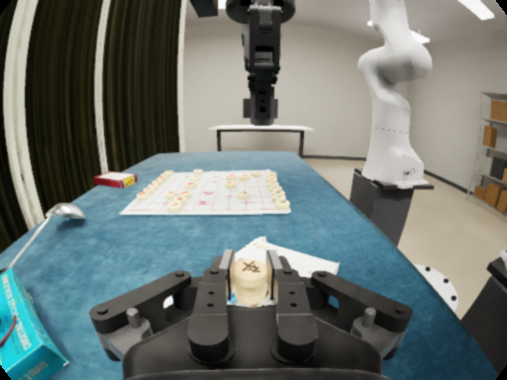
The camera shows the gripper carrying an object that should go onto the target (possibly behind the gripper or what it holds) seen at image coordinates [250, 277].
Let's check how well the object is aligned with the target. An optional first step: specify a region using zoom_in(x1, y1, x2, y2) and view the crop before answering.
zoom_in(190, 230, 290, 330)
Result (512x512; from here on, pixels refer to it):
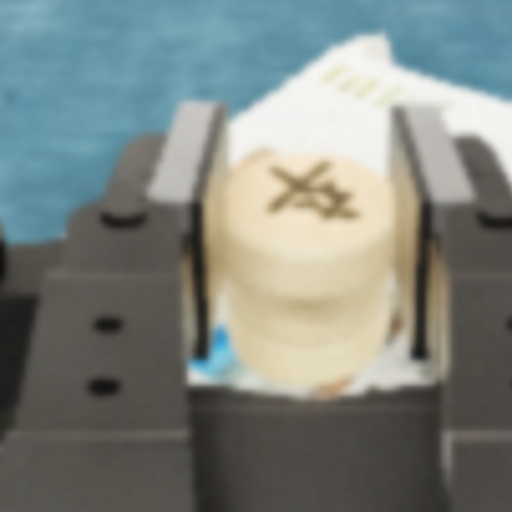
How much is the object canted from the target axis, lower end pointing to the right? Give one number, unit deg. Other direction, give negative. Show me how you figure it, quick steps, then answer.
Lower end at (309, 250)
10 mm back along its center line: (309, 194)
If it were straight, that would be at (308, 198)
The difference has a component of 0.7 px to the right
At about 7.24 px/mm, that's 0.7 / 7.24 = 0.1 mm
Its top leans asin(0.1 / 10) = 1° that way, so its lower end points to the left
=> -1
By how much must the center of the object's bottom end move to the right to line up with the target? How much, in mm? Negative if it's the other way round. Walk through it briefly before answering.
Lower end at (309, 250), target at (306, 245)
Gap along the axis ≈ 2.7 mm
Pushed straight on, it lands at (309, 263)
Its miss has a component of 2.5 px to the right
Scale that way ≈ 6.86 px/mm
Offset = 2.5 / 6.86 = 0.4 mm
=> -0.4
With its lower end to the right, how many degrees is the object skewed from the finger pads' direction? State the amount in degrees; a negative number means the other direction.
0
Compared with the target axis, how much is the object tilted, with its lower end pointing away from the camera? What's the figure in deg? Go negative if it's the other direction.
-6
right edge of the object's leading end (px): (397, 249)
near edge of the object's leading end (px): (309, 306)
